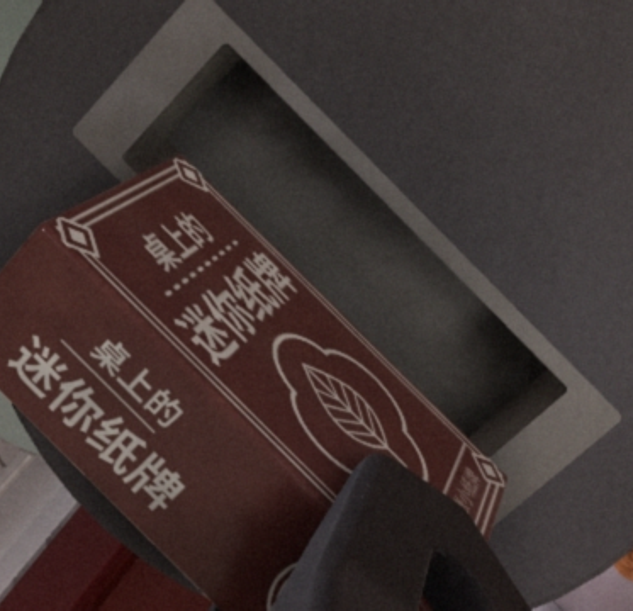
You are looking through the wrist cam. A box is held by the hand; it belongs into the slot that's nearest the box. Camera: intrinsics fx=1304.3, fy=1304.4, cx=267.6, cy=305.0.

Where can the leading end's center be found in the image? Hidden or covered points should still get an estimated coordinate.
(299, 359)
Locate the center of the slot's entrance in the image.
(340, 271)
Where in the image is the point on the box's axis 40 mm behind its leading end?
(197, 479)
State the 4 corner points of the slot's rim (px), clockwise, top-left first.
(225, 40), (569, 389), (449, 491), (120, 157)
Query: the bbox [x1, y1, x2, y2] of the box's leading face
[97, 151, 510, 559]
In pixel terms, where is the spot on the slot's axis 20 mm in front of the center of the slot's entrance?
(309, 307)
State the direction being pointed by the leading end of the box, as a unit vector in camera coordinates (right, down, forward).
[0.30, -0.29, 0.91]
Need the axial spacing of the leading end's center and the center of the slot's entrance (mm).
3 mm
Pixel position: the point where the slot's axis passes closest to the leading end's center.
(336, 275)
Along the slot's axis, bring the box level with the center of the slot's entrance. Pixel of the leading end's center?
(303, 354)
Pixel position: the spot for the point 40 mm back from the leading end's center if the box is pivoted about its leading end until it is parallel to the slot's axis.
(217, 464)
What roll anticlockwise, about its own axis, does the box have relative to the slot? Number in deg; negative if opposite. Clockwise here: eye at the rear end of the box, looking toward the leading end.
1.0
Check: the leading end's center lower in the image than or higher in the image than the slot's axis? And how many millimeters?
lower, 12 mm
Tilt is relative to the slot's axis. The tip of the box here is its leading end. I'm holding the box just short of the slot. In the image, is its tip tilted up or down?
Up
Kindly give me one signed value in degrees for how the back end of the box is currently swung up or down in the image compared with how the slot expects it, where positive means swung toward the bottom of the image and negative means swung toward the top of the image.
+2.8°
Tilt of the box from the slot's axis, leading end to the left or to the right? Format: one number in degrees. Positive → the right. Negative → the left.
3.4
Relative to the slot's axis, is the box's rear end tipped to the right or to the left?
left
